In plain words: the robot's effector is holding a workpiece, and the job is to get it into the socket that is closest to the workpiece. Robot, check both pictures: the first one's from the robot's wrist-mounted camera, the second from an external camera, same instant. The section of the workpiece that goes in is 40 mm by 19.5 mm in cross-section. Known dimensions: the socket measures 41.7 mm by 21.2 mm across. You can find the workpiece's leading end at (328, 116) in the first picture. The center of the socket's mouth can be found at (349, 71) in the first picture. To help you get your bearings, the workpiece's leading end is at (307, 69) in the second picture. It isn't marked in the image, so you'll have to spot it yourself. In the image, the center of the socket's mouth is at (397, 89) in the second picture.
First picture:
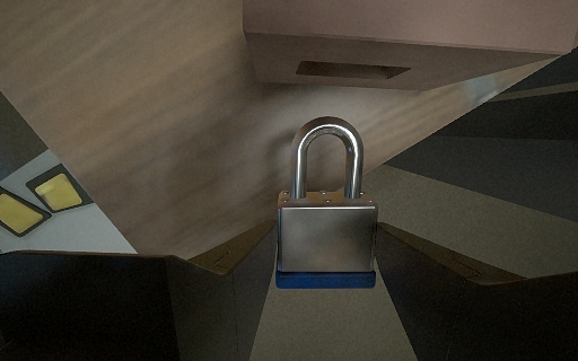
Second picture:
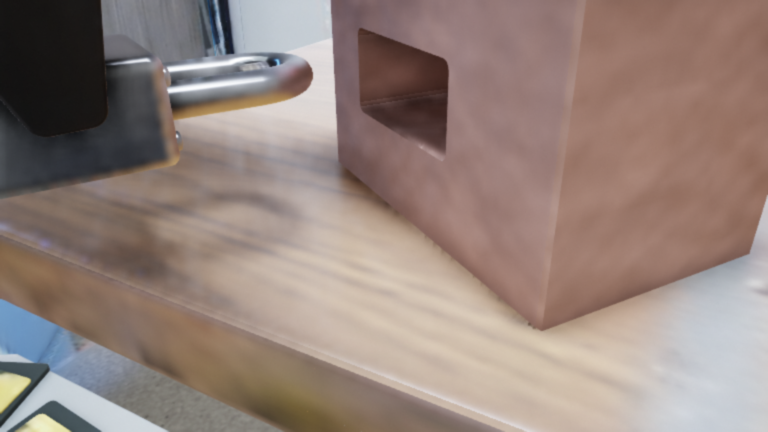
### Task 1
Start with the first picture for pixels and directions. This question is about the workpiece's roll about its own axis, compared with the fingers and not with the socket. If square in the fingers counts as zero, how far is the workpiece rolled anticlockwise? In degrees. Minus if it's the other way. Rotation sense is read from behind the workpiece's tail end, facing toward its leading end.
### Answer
-4

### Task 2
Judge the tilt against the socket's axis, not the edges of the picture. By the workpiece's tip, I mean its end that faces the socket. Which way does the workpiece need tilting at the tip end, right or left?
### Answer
Right

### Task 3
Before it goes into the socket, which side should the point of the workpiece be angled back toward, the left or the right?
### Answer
It should be angled back toward the right.

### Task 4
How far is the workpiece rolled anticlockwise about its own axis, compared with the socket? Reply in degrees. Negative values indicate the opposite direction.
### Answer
4

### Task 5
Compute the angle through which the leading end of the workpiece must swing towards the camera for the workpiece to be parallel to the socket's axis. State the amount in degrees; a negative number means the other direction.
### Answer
-1

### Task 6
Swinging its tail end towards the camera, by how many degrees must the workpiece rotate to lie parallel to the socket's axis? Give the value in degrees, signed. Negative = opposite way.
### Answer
1

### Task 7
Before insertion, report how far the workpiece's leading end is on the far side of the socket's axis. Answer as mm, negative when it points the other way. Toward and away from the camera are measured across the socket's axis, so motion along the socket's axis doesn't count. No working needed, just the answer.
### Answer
-7.0

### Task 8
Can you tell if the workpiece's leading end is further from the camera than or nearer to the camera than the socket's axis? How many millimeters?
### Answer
Nearer, 7.0 mm
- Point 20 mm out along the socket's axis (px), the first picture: (344, 122)
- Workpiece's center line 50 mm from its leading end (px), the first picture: (323, 233)
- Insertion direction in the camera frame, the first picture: [0.04, -0.98, -0.20]
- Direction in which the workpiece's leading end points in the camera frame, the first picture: [0.00, -0.98, -0.21]
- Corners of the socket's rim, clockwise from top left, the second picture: (357, 26), (449, 60), (445, 163), (360, 110)
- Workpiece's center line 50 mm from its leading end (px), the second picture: (58, 104)
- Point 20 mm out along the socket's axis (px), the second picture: (314, 101)
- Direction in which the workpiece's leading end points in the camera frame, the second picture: [0.87, -0.24, 0.43]
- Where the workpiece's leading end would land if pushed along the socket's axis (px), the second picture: (380, 59)
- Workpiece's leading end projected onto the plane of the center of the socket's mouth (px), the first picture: (331, 66)

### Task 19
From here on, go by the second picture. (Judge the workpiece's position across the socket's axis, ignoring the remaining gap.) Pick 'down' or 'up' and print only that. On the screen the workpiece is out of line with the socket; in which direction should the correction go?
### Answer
down

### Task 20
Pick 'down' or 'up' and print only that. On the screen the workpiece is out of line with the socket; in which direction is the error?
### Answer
up
